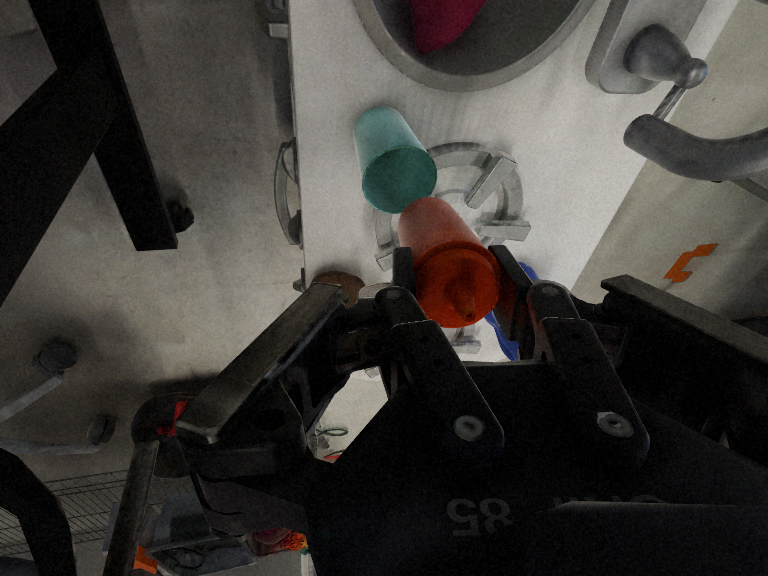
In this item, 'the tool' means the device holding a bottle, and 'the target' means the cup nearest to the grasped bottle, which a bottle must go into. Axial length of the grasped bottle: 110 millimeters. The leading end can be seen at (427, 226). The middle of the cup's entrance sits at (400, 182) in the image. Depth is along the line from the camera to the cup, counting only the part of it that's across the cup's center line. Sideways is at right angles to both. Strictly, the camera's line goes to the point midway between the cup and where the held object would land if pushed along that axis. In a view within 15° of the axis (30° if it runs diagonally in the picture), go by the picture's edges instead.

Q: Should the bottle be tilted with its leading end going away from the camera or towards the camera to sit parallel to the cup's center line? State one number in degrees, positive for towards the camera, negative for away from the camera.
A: +24
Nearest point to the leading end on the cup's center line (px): (417, 222)
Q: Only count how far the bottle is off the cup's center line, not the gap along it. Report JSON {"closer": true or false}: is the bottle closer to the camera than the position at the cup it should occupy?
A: {"closer": false}
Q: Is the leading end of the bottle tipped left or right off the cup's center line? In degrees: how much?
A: 0°
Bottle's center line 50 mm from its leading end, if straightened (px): (456, 291)
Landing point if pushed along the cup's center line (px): (410, 186)
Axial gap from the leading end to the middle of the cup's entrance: 0.0415 m
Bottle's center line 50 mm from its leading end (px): (441, 256)
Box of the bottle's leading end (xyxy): [397, 196, 458, 255]
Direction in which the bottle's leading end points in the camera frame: [-0.02, -0.40, 0.92]
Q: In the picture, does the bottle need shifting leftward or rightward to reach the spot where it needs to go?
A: It needs shifting leftward.
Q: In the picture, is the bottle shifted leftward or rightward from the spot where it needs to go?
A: It's shifted rightward.
